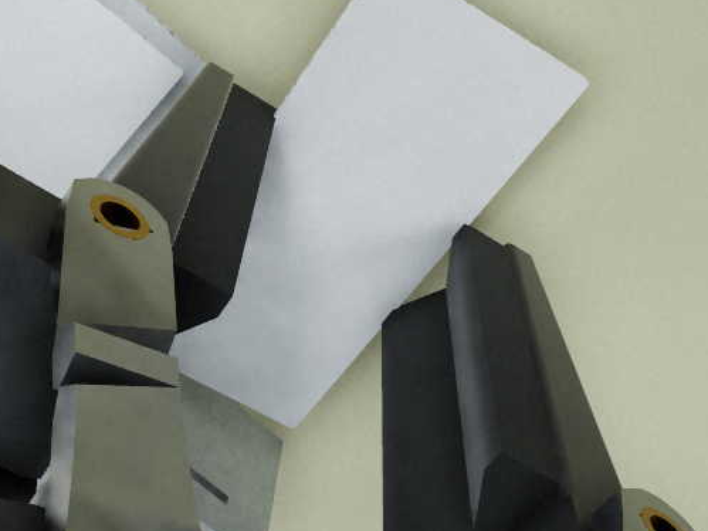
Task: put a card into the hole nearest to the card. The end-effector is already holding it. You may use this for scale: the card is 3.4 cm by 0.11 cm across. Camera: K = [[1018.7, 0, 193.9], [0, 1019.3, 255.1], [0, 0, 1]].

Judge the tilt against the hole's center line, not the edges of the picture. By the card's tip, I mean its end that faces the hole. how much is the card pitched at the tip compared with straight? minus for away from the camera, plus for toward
-2°
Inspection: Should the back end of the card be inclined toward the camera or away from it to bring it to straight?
The back end should be inclined 2° away from the camera.
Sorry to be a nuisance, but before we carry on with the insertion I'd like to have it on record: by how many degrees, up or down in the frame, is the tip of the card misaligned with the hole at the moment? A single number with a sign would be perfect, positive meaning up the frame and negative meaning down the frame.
-11°
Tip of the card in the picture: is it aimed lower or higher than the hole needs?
lower
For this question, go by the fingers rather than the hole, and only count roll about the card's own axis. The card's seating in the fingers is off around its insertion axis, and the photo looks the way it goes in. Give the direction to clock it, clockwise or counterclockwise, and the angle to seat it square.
clockwise, 5°
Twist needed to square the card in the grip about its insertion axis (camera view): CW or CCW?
CW
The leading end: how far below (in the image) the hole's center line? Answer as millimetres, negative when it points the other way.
-0.9
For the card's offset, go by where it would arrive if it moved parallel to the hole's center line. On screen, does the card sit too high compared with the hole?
Yes
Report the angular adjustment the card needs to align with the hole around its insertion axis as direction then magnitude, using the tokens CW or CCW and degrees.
CW 6
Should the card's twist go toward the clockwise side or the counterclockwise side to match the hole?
clockwise
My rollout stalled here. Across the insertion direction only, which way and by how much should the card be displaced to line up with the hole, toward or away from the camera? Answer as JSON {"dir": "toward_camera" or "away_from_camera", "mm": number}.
{"dir": "toward_camera", "mm": 7.4}
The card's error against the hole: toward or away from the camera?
Away
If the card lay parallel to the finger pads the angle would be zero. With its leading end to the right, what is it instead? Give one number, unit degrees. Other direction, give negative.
-1
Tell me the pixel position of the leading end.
(209, 384)
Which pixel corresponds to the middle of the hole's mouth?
(150, 440)
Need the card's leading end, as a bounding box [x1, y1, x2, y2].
[120, 338, 293, 429]
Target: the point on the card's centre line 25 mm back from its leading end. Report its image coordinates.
(289, 279)
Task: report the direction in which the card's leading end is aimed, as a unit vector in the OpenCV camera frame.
[-0.50, 0.72, 0.48]
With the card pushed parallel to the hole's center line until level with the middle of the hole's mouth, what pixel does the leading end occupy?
(167, 419)
